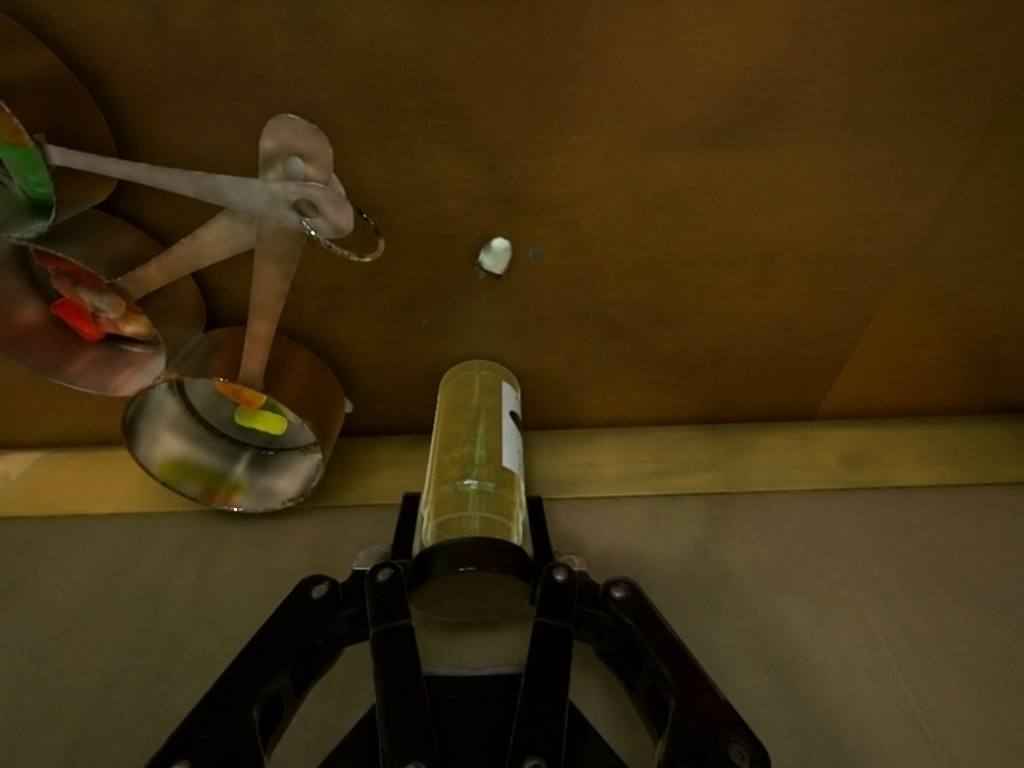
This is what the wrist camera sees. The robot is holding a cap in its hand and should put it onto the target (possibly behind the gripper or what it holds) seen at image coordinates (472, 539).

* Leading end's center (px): (471, 565)
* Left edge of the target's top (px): (421, 538)
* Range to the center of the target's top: 18.6 cm
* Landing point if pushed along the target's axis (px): (472, 542)
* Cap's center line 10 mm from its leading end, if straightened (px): (469, 592)
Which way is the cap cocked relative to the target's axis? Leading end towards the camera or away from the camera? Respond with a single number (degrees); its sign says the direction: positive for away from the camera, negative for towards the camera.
-1
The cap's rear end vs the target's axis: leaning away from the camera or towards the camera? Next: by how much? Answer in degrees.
Away, 1 degree
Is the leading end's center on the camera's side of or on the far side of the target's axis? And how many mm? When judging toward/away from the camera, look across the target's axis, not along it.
Far side, 2.2 mm
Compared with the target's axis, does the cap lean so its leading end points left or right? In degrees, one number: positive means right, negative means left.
-4
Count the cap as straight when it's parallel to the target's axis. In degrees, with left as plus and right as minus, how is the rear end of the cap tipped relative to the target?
-4°
